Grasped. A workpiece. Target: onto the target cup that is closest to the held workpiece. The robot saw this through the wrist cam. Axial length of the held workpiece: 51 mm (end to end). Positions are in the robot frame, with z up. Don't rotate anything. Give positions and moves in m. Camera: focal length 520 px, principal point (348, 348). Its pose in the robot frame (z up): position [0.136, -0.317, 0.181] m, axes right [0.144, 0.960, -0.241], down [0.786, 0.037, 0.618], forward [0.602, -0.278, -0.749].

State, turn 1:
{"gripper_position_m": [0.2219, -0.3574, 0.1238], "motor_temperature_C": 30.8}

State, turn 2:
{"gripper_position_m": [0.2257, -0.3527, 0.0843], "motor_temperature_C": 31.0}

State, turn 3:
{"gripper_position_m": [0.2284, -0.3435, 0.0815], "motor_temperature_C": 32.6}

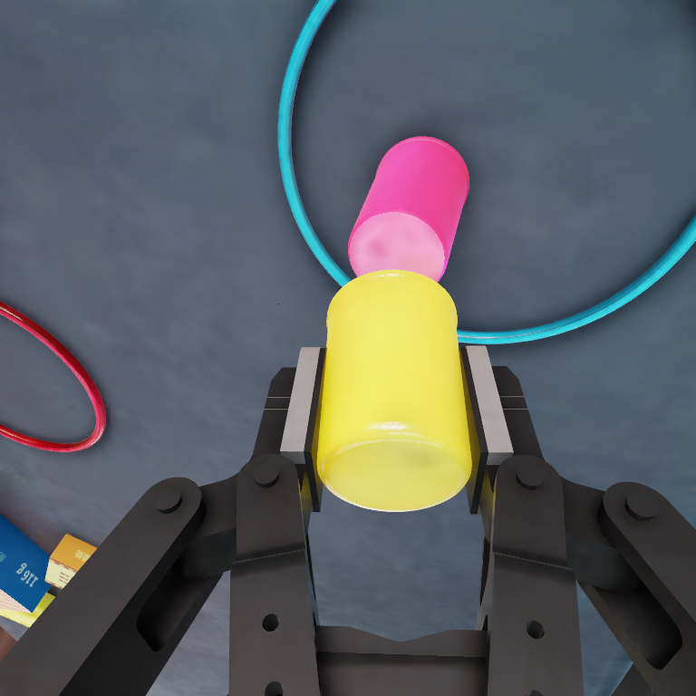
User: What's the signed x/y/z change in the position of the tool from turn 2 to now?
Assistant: [0.0027, 0.0092, -0.0028]
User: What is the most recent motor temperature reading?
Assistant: 32.6 C
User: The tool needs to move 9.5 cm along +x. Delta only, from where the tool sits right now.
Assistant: [0.0950, 0.0000, 0.0000]
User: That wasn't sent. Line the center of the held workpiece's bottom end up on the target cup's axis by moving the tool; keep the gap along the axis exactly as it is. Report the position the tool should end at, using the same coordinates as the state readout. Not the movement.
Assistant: [0.2115, -0.3419, 0.0815]
